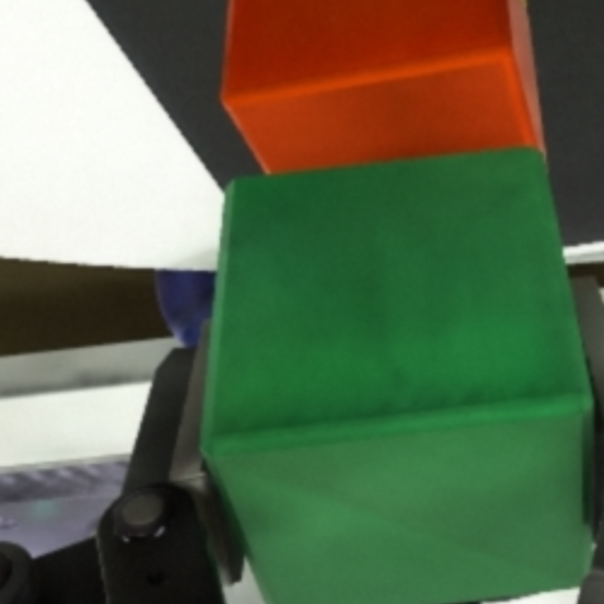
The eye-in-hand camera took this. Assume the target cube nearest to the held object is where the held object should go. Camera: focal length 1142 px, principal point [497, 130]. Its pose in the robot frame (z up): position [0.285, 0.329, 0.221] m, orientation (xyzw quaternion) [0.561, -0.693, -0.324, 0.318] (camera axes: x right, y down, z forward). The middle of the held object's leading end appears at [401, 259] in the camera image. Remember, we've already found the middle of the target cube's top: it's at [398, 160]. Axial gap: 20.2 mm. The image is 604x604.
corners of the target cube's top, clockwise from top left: [220, 103], [509, 54], [549, 209], [309, 247]
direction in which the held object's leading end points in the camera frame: [-0.10, -0.66, 0.74]
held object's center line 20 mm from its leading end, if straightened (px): [405, 368]
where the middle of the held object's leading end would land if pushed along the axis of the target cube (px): [398, 162]
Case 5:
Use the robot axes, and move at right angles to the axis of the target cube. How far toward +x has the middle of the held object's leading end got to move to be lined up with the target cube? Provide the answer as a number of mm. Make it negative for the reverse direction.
0.4
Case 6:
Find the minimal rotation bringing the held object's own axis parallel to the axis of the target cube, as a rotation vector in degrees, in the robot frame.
[-4, -12, 0]
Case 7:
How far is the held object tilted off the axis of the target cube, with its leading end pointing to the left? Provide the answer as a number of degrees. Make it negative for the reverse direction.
1
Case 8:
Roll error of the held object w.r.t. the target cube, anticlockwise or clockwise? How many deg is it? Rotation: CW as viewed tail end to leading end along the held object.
clockwise, 8°
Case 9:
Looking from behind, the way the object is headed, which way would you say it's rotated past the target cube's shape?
Clockwise.
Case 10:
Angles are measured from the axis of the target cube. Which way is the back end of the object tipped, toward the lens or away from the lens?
Toward the lens
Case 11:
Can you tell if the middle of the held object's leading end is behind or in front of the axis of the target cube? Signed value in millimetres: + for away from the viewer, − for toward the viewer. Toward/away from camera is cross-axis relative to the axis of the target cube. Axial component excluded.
0.4
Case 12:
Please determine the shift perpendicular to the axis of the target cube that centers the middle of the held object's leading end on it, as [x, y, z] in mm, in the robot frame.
[0.4, -0.1, 0.0]
